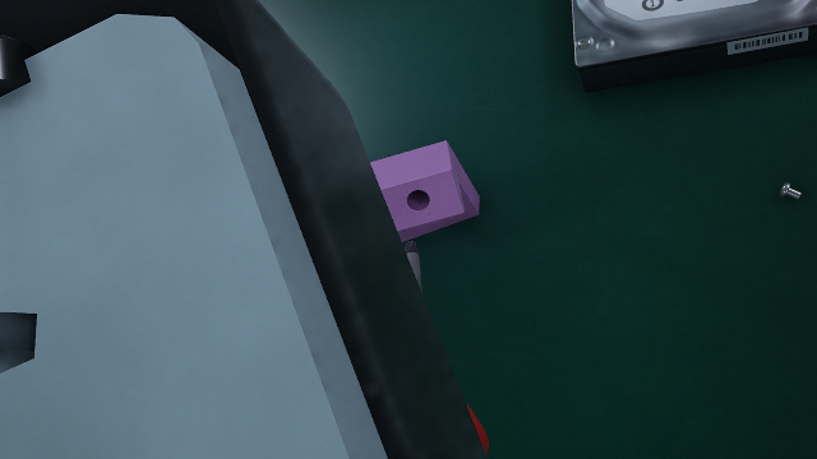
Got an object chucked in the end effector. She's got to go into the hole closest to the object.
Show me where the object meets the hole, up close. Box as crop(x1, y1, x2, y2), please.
crop(350, 150, 500, 300)
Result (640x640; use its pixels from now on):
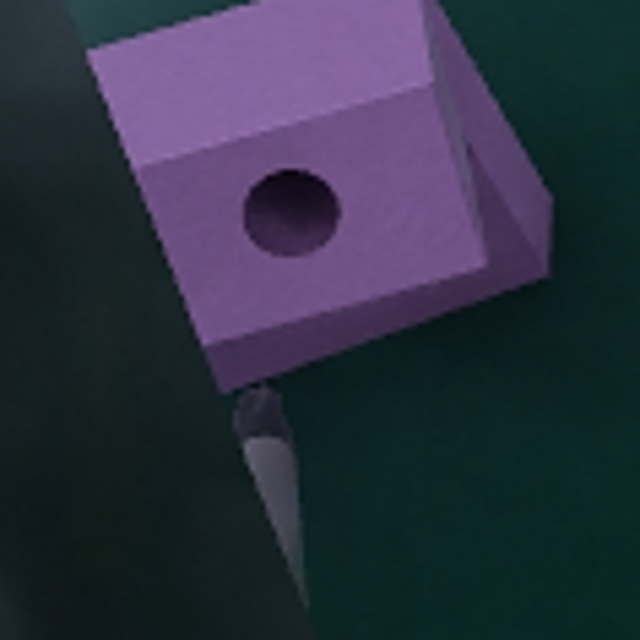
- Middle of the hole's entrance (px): [291, 213]
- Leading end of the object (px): [260, 392]
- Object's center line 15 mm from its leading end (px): [263, 470]
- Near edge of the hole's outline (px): [288, 168]
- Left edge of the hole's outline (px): [242, 217]
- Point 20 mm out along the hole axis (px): [300, 323]
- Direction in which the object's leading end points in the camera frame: [-0.01, -0.38, 0.93]
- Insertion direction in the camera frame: [-0.02, -0.47, 0.88]
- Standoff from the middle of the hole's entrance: 21.9 mm
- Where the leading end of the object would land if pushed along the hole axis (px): [253, 269]
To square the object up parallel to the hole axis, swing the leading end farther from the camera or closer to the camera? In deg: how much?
Closer, 6°
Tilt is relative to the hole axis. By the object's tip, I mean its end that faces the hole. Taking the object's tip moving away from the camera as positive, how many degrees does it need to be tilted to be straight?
-6°
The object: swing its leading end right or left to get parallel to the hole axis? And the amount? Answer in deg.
0°
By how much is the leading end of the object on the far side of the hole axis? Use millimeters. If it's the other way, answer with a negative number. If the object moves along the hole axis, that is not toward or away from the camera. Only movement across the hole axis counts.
4.9
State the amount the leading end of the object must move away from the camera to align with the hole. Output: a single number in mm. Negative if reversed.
-4.9
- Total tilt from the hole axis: 6°
